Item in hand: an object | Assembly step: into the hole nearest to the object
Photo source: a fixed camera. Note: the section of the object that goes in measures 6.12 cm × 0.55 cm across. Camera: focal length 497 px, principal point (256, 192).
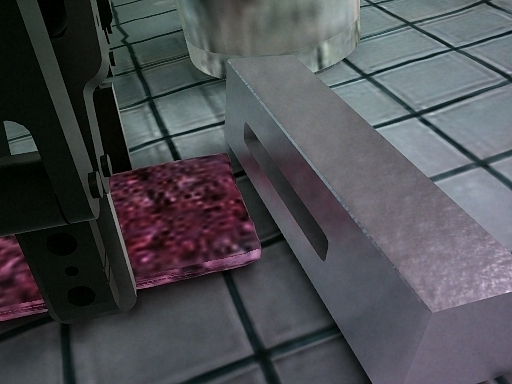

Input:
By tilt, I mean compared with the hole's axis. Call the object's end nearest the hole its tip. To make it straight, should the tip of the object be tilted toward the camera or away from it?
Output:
The tip should be tilted 12° away from the camera.
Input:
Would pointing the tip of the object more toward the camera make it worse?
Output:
Yes
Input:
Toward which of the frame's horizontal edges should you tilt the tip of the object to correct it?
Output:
Toward the bottom edge
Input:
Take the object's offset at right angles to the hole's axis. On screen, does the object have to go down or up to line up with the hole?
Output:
Up
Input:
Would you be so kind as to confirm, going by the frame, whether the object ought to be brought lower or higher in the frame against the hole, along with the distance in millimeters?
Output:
Higher, 3.2 mm
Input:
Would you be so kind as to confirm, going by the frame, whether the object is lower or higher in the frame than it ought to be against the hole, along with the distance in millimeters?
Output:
Lower, 3.2 mm
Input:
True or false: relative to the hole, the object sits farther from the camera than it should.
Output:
True
